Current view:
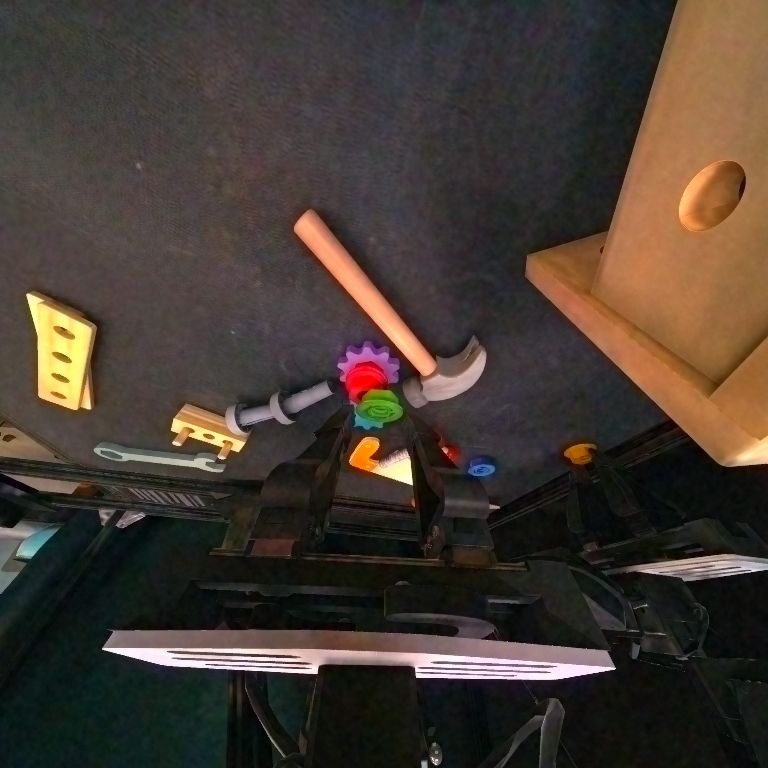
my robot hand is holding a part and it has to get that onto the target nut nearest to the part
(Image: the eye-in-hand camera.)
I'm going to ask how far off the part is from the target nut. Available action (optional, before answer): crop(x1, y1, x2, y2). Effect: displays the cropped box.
crop(340, 340, 450, 450)
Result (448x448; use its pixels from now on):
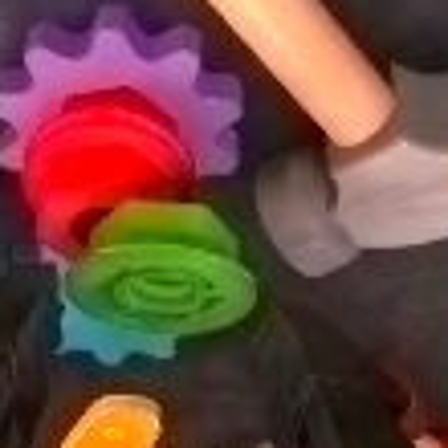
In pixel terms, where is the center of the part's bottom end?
(163, 235)
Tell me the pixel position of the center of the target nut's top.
(102, 231)
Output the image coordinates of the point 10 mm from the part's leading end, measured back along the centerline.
(160, 283)
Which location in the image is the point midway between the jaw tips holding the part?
(161, 279)
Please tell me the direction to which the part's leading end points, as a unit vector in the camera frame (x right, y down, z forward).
[0.04, -0.83, 0.55]
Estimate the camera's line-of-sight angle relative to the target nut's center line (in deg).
48.7 degrees
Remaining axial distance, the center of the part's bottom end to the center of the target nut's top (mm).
4.1 mm
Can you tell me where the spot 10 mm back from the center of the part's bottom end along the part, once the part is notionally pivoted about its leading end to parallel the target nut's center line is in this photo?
(161, 277)
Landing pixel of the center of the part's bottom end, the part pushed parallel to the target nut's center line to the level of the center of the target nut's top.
(164, 219)
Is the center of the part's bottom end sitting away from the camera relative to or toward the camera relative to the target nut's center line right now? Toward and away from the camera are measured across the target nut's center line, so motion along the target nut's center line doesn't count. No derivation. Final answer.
toward
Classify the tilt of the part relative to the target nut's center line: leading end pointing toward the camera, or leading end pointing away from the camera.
toward
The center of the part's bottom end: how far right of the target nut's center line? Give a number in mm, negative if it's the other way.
11.5
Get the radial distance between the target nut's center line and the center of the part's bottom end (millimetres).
12.6 mm
